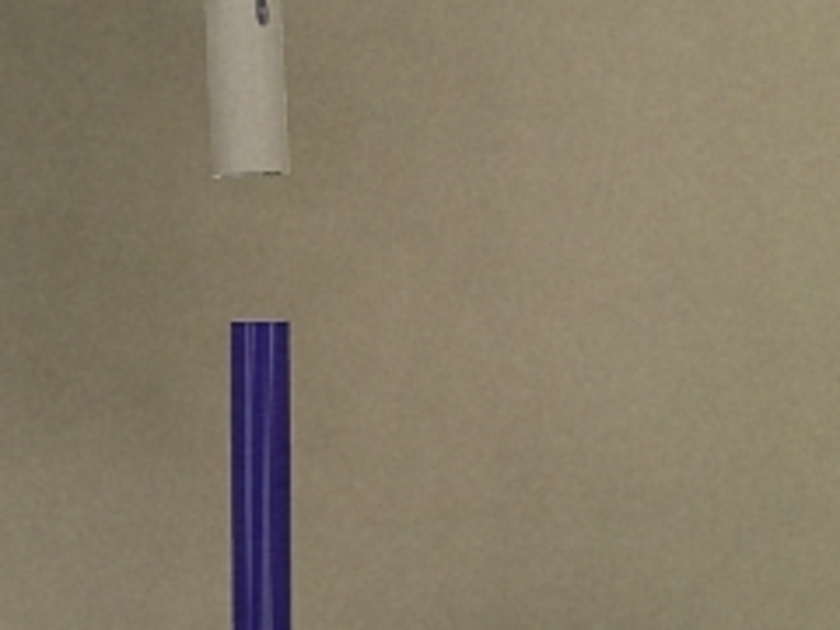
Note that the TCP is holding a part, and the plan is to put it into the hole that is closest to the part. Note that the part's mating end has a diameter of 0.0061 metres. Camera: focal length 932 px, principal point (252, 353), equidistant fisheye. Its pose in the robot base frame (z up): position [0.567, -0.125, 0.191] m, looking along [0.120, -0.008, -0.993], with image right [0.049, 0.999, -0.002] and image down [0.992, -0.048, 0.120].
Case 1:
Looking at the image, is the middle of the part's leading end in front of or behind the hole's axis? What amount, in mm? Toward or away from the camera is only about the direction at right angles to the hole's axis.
Can't tell exactly from this view: probably between 15.0 mm in front and 4.0 mm behind. I'd look again from closer, or from another side.
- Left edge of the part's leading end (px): (229, 320)
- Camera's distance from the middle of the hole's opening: 9.9 cm
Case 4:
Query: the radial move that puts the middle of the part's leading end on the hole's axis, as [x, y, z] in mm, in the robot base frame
[0.1, -0.2, -6.2]
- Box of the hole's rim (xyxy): [218, 171, 282, 177]
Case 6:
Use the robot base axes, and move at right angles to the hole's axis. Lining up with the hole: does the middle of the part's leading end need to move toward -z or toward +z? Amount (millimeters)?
Hard to tell from this view: somewhere between 16.0 mm -z and 4.0 mm +z. A closer look or another angle would help.
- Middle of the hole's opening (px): (250, 174)
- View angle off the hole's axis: 85 degrees
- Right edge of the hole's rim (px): (283, 173)
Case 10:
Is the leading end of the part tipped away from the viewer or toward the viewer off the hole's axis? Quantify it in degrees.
1 degree away
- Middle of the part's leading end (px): (259, 320)
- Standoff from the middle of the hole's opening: 15.1 mm
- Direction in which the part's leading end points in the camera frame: [-0.01, -1.00, -0.09]
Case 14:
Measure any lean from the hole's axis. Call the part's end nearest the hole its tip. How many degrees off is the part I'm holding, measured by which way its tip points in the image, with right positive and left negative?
2°
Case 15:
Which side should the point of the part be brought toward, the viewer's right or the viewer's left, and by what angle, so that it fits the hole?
The viewer's left, 2°
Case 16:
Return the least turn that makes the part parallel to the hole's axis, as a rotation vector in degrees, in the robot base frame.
[0, 1, 2]
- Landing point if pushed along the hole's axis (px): (252, 169)
